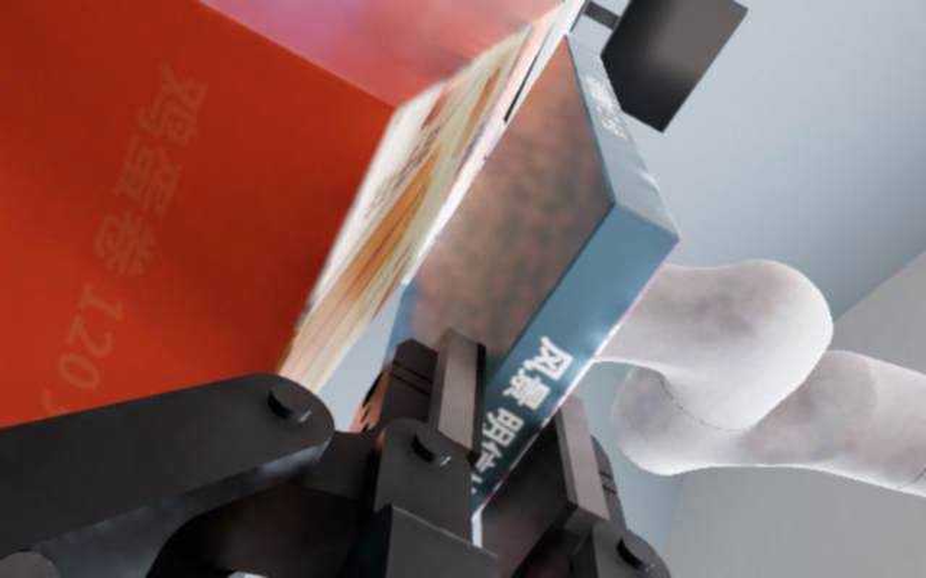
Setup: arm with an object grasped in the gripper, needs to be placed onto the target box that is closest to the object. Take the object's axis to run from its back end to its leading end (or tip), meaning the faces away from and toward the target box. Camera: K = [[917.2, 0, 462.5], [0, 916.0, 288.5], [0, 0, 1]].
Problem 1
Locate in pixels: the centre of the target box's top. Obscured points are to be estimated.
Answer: (442, 184)
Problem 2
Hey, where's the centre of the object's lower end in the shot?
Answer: (464, 267)
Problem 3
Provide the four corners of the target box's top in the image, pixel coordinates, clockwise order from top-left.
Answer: (400, 110), (565, 0), (457, 209), (185, 571)
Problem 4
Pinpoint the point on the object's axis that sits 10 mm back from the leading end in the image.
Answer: (501, 288)
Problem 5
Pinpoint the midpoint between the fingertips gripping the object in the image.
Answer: (483, 425)
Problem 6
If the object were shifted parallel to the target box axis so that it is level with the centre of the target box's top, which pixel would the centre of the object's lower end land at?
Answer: (404, 234)
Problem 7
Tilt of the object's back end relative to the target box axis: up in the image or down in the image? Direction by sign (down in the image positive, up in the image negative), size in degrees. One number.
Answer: 1
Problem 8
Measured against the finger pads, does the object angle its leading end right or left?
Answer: left
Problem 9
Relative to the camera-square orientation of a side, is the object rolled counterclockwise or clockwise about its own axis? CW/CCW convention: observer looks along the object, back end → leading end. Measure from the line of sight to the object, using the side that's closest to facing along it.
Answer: counterclockwise
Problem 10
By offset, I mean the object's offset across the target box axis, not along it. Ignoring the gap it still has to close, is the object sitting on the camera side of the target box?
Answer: Yes
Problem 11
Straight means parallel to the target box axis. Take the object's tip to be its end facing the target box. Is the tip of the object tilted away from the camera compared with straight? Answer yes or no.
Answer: no
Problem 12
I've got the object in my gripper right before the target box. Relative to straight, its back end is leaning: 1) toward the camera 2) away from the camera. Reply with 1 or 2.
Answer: 2
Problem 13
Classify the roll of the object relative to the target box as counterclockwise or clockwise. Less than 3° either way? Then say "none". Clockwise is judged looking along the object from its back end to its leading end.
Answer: none
